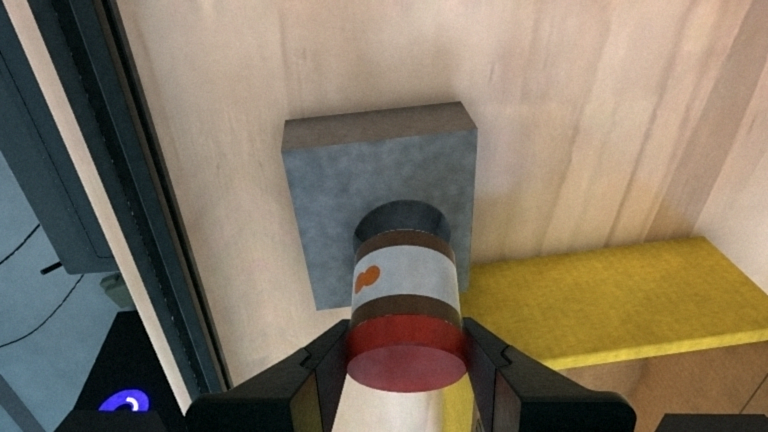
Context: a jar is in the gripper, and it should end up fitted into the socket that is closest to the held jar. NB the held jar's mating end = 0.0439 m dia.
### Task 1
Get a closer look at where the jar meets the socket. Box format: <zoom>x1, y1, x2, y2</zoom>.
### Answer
<zoom>270, 110, 560, 400</zoom>
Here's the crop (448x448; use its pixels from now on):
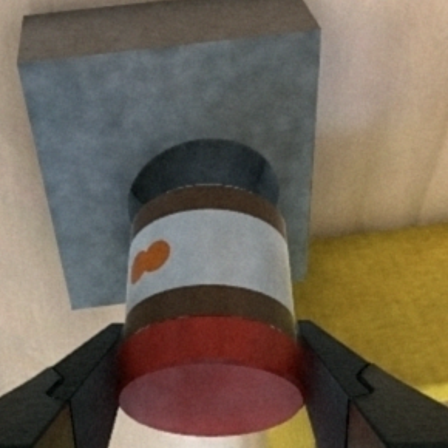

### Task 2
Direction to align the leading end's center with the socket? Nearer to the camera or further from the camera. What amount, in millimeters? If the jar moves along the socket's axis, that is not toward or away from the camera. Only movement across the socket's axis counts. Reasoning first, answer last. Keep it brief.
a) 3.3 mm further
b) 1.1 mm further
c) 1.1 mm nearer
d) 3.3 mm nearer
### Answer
Leading end at (208, 227), socket at (203, 201)
Gap along the axis ≈ 7.8 mm
Pushed straight in, it lands at (204, 210)
Its miss has a component of 8.6 px further from the camera
Scale that way ≈ 2.58 px/mm
Offset = 8.6 / 2.58 = 3.3 mm
So: d

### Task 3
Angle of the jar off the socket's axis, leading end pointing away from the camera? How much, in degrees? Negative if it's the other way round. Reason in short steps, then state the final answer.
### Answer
Leading end at (208, 227)
50 mm back along its center line: (210, 396)
If it were straight, that would be at (239, 369)
The difference has a component of 25.3 px further from the camera
At about 2.58 px/mm, that's 25.3 / 2.58 = 9.8 mm
Its tail end leans asin(9.8 / 50) = 11° that way, so its leading end points nearer to the camera
So: -11
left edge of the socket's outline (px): (129, 218)
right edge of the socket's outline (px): (278, 184)
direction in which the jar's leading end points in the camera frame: [0.02, -0.76, 0.65]
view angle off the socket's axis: 40°
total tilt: 15°
